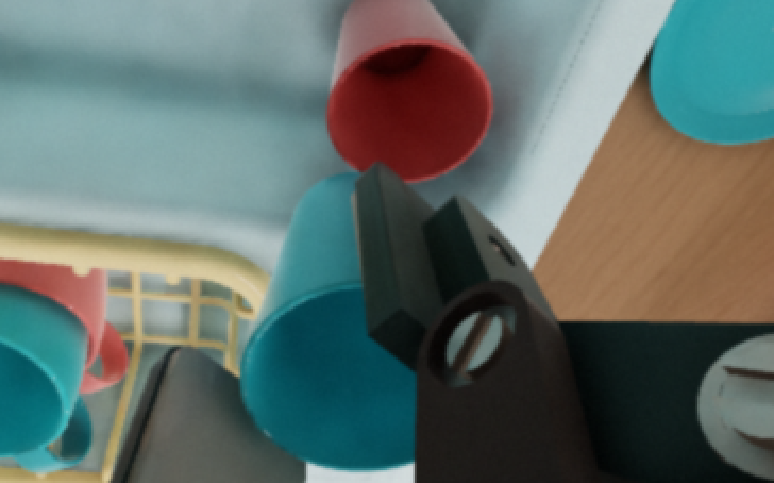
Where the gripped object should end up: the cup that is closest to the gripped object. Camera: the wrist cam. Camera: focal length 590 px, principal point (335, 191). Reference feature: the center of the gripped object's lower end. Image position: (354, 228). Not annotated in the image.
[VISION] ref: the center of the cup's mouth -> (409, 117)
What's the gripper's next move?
Tilt the gripped object's tail end 12° away from the camera, pivoting on its leading end. Shift the gripped object 18 mm right and 18 mm towards the camera. Then guide it straight in.
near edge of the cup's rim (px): (402, 44)
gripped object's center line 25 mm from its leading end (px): (357, 287)
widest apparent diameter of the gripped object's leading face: 126 px
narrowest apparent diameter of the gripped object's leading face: 109 px
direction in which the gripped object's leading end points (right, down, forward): [0.00, -0.43, 0.90]
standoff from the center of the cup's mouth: 18 mm
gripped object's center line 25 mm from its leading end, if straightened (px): (359, 306)
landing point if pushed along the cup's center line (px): (350, 184)
